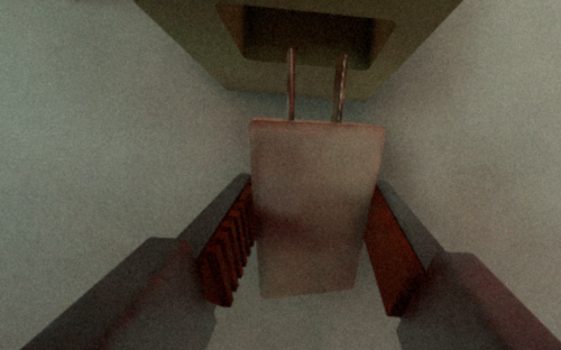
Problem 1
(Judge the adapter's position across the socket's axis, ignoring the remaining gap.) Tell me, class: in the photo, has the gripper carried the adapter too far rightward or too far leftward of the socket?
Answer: It has carried it too far rightward.

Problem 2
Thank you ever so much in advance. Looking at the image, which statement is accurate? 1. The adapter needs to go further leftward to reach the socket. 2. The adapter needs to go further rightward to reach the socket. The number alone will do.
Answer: 1

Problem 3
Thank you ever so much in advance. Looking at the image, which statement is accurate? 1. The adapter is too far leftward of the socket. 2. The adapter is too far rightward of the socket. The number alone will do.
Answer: 2

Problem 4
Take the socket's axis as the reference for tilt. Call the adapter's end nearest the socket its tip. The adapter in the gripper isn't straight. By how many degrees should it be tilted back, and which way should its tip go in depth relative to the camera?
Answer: 12°, tip away from the camera

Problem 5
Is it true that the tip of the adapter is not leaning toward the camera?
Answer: No

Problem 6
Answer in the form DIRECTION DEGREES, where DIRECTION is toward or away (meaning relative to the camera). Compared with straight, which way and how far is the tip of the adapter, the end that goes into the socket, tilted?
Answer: toward 12
